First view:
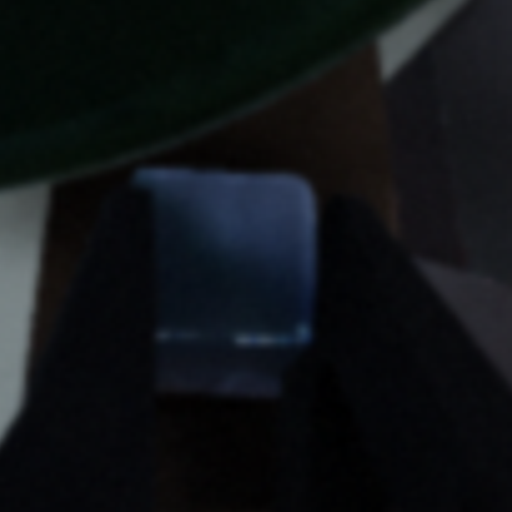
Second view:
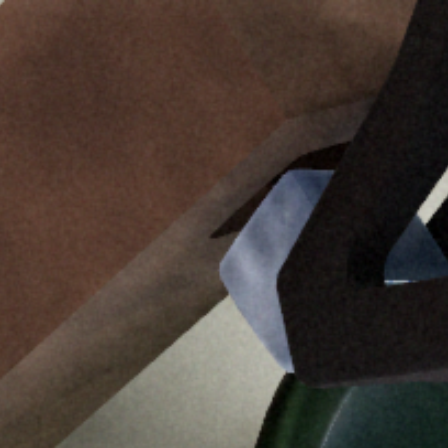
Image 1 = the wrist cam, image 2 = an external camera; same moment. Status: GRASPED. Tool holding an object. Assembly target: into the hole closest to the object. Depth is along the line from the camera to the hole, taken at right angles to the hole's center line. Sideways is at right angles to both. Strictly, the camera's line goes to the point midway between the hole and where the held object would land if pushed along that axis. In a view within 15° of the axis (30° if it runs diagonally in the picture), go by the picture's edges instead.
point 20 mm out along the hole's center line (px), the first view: (144, 232)
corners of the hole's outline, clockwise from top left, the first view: (101, 263), (269, 255), (271, 408), (87, 414)
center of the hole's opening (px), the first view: (181, 333)
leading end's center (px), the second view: (299, 214)
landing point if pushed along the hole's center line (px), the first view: (209, 332)
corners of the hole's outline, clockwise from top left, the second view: (201, 242), (299, 154), (394, 128), (297, 214)
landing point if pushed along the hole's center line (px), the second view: (282, 189)
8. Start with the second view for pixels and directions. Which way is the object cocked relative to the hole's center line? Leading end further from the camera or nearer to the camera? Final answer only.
further
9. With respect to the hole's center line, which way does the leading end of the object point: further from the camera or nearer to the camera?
further
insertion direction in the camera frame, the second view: [-0.53, -0.83, 0.17]
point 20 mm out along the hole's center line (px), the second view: (386, 323)
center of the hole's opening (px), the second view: (298, 185)
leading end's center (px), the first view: (204, 316)
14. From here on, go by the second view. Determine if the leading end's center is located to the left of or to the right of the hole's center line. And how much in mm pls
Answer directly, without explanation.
left, 1.8 mm
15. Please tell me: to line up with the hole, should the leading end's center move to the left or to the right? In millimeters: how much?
right, 1.8 mm
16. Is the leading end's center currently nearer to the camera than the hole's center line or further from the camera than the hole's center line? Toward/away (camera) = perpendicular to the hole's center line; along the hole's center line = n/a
nearer
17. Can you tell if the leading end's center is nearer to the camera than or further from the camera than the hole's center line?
nearer
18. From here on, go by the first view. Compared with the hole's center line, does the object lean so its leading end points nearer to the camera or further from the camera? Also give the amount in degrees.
further, 13 degrees
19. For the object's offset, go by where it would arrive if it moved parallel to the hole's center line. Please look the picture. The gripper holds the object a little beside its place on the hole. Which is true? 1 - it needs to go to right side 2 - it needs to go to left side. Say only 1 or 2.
2
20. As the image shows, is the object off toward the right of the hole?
Yes
